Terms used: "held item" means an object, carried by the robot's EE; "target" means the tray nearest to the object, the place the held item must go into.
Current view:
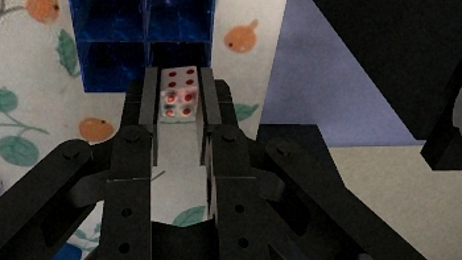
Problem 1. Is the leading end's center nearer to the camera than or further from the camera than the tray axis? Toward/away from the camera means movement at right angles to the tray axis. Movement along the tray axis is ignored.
nearer
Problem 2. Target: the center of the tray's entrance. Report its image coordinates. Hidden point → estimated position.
[177, 67]
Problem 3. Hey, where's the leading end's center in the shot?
[178, 79]
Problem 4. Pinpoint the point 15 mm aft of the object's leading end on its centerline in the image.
[179, 101]
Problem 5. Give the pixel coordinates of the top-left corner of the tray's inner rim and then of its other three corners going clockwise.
[146, 42], [209, 43], [205, 90], [148, 91]
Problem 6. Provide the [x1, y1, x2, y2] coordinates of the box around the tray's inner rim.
[146, 42, 209, 91]
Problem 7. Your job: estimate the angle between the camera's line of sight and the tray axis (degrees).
36°
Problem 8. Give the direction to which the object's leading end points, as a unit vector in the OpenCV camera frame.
[-0.10, -0.53, 0.84]
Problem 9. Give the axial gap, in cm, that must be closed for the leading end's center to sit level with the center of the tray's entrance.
1.19 cm
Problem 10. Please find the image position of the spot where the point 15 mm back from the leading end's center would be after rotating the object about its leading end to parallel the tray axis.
[179, 101]
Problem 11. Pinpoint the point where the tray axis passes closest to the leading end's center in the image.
[178, 83]
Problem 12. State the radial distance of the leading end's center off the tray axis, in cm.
0.22 cm
